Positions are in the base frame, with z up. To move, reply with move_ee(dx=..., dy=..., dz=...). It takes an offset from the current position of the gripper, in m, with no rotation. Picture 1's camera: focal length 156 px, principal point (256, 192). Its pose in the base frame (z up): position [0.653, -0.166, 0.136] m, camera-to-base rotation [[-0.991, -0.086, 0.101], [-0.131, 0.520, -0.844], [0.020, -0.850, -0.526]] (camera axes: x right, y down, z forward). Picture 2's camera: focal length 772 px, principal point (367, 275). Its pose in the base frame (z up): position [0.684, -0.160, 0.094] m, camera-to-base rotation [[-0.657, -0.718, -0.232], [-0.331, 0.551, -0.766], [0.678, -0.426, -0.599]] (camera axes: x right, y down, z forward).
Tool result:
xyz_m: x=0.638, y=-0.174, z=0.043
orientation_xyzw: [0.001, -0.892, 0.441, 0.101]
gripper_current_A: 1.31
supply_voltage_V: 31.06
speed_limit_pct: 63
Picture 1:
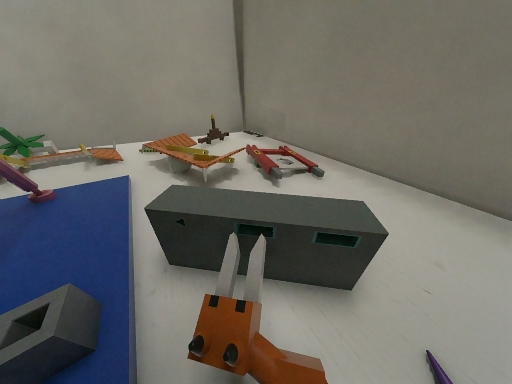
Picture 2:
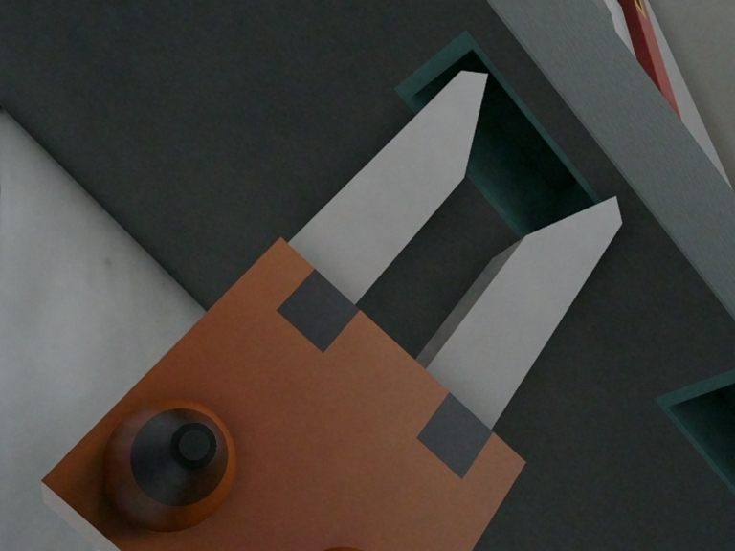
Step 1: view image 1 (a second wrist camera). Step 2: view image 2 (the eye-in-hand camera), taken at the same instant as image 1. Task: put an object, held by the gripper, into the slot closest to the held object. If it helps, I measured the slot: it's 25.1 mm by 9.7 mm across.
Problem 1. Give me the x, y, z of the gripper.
x=0.638, y=-0.174, z=0.043
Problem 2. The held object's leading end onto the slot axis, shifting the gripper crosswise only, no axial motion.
move_ee(dx=-0.002, dy=0.000, dz=-0.008)
